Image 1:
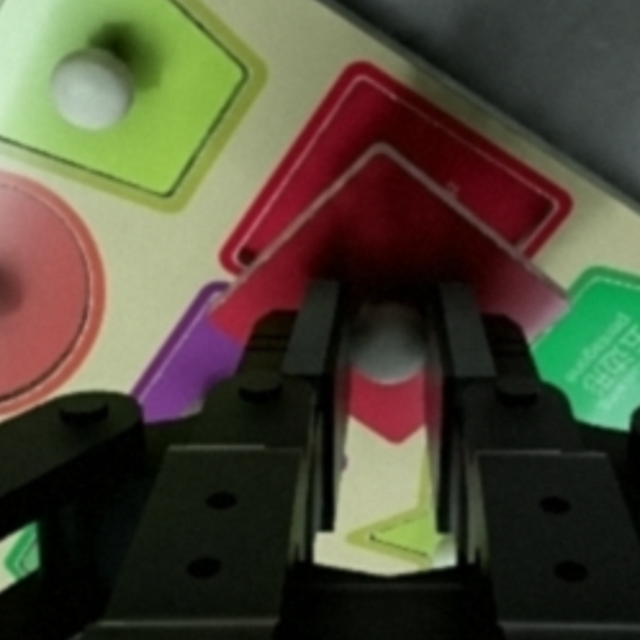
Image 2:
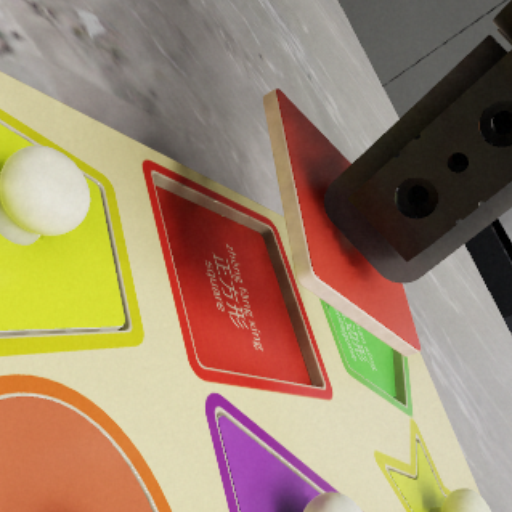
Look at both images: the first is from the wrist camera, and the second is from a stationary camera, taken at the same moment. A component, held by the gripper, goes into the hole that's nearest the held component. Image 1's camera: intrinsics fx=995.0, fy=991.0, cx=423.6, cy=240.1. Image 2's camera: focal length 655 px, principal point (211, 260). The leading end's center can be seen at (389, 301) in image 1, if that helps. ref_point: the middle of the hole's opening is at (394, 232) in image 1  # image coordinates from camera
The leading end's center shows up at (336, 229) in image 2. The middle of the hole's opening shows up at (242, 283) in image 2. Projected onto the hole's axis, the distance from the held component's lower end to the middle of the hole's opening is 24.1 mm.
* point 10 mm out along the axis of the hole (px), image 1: (393, 258)
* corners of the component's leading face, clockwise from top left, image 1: (205, 307), (380, 137), (572, 295), (396, 434)
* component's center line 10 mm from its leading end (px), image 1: (388, 339)
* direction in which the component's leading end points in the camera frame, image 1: [-0.02, -0.54, 0.84]
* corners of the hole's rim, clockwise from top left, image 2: (151, 169), (271, 227), (326, 388), (199, 366)
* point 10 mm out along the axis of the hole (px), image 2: (279, 261)
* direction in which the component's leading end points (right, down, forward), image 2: [-0.78, 0.40, 0.48]
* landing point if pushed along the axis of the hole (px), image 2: (242, 285)
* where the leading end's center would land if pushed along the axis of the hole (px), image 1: (390, 233)
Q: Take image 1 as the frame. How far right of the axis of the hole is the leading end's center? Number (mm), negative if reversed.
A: -0.6
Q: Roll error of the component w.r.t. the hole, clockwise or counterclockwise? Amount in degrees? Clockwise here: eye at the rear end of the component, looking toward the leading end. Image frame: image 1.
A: 8.5° clockwise
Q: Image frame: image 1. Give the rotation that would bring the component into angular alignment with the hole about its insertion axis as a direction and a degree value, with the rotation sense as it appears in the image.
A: anticlockwise 8.5 deg
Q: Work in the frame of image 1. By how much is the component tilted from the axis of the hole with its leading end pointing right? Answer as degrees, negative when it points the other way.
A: 0.0
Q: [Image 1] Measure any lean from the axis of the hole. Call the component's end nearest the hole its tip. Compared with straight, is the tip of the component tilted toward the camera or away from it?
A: The tip is tilted 5.4° toward the camera.
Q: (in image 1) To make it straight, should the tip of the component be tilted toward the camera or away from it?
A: The tip should be tilted 5.4° away from the camera.
